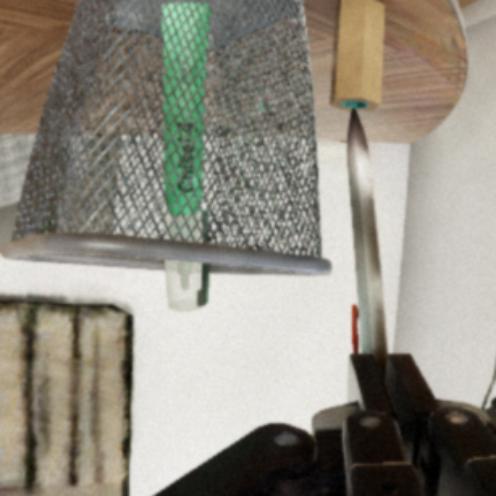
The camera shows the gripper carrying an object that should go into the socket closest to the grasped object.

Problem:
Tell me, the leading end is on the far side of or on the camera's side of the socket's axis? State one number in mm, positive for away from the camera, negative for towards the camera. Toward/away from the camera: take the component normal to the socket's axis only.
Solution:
0.2

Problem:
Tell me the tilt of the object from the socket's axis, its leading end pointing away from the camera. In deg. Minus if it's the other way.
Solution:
28

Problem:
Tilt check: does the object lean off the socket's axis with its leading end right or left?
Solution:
left

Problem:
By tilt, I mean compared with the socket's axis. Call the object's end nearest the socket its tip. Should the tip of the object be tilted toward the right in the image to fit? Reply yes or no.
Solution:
yes

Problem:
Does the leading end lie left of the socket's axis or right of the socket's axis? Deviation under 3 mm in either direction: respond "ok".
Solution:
ok
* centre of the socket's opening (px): (354, 104)
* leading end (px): (353, 109)
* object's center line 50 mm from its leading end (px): (363, 213)
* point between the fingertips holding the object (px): (378, 385)
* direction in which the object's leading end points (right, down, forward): [-0.03, -0.91, 0.41]
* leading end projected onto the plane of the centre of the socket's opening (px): (353, 104)
